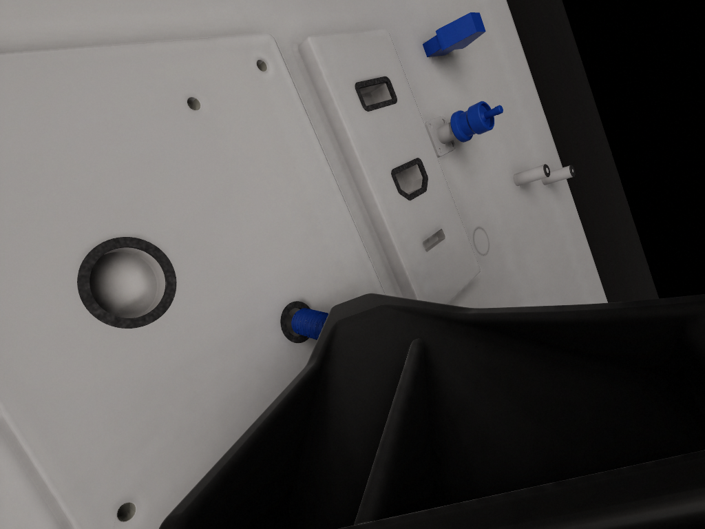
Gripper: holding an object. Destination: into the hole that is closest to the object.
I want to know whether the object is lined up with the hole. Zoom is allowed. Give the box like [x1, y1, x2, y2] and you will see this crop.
[250, 280, 350, 380]
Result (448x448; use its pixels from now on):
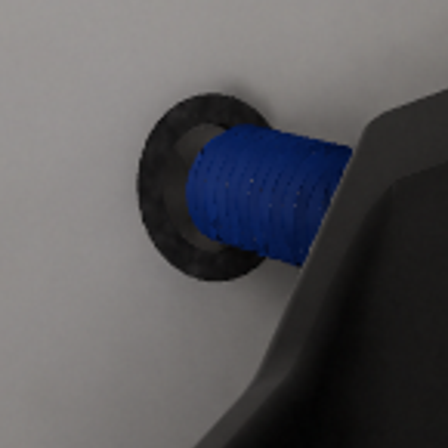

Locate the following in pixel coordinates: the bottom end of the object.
[236, 183]

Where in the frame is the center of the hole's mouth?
[216, 186]

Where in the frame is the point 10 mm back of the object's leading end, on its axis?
[323, 206]

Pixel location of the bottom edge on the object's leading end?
[235, 243]

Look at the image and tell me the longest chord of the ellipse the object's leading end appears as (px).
122 px

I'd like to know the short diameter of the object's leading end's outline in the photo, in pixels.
99 px

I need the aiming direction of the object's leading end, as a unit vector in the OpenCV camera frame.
[-0.64, -0.05, 0.77]

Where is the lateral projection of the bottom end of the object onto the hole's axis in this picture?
[237, 184]

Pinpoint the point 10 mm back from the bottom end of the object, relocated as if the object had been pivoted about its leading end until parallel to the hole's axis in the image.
[329, 173]

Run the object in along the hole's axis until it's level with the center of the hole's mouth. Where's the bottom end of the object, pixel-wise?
[215, 185]

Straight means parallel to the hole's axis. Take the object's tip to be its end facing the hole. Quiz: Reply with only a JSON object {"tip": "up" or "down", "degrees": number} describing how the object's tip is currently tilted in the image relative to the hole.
{"tip": "up", "degrees": 12}

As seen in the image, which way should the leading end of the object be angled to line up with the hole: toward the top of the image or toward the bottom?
bottom

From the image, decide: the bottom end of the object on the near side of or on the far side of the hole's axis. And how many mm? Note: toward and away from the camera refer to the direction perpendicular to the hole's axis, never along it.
Near side, 0.1 mm

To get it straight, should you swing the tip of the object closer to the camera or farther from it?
closer

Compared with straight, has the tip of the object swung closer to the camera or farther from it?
farther
